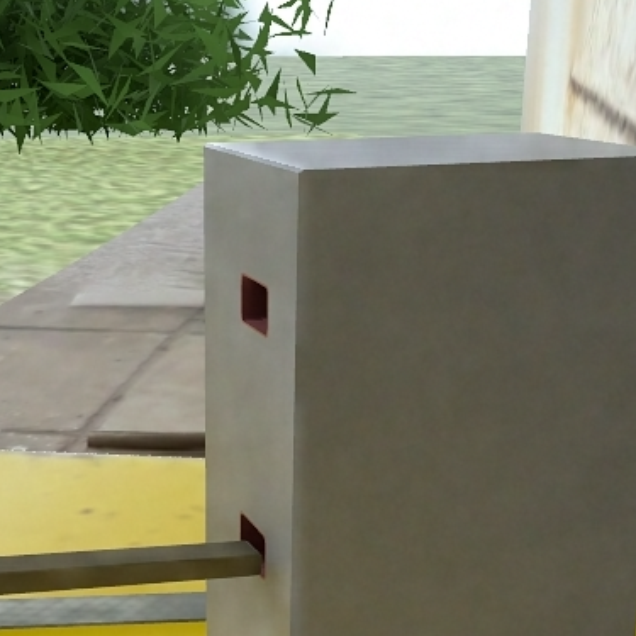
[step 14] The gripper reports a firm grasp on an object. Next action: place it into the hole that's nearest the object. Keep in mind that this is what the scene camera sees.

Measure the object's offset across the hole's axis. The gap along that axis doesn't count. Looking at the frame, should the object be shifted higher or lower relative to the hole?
Higher
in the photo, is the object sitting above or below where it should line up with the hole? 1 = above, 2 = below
2
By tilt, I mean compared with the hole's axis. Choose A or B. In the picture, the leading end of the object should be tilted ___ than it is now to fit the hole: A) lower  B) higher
B
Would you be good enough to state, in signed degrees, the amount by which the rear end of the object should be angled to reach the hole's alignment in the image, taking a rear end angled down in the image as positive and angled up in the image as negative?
+4.3°
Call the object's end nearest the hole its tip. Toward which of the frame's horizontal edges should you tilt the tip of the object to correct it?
Toward the top edge
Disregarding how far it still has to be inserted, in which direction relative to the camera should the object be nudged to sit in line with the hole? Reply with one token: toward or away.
away
